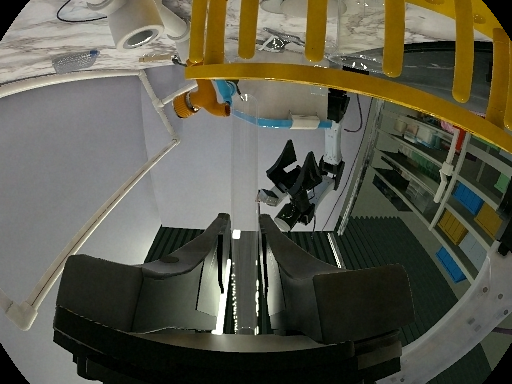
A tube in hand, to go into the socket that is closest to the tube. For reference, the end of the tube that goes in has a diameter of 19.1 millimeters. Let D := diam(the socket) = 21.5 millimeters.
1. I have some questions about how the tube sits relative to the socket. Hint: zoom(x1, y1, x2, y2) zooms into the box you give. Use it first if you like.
zoom(200, 60, 310, 170)
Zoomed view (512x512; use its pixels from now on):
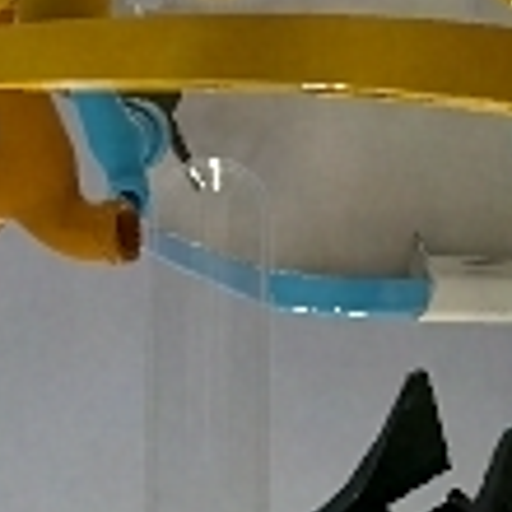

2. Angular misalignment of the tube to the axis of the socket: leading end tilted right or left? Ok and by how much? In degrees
1° left

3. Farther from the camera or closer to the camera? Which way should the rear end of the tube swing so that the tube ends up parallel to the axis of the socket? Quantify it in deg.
26° farther

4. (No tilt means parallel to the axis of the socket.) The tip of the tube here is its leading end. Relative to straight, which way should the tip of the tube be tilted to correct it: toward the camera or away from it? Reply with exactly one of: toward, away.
toward

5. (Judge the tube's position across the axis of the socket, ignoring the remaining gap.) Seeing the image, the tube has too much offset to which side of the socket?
The right

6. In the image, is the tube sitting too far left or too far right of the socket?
Right

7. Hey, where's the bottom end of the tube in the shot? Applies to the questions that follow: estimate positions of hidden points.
[210, 161]

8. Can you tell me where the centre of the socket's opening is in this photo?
[174, 85]

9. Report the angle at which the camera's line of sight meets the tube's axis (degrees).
67

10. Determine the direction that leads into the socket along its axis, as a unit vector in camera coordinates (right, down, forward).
[0.06, -0.87, -0.49]

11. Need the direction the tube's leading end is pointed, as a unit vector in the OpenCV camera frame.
[0.00, -1.00, -0.07]

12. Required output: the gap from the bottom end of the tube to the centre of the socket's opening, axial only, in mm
12.3

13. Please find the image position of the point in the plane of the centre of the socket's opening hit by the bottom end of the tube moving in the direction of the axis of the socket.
[214, 86]

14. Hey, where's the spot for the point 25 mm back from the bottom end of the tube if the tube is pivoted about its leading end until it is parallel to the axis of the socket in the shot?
[203, 311]
